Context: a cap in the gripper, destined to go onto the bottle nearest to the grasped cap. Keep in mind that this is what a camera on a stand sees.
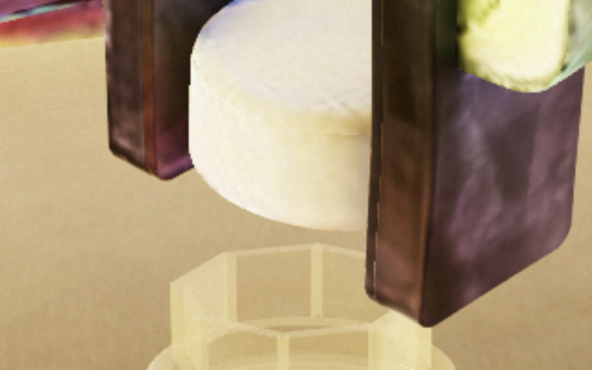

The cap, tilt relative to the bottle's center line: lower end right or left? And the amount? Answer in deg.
left, 1 deg

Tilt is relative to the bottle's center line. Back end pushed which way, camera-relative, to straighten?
Away from the camera.

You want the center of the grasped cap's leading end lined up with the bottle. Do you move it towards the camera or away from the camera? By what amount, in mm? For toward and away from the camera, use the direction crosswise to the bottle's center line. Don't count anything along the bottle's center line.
towards, 11.4 mm

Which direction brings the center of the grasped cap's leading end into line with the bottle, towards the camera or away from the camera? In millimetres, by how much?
towards, 11.4 mm
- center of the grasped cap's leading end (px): (346, 147)
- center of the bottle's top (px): (300, 289)
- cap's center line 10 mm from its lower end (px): (348, 52)
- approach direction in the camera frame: [0.00, 0.89, 0.45]
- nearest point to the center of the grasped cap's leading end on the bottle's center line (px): (299, 188)
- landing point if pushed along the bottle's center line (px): (346, 244)
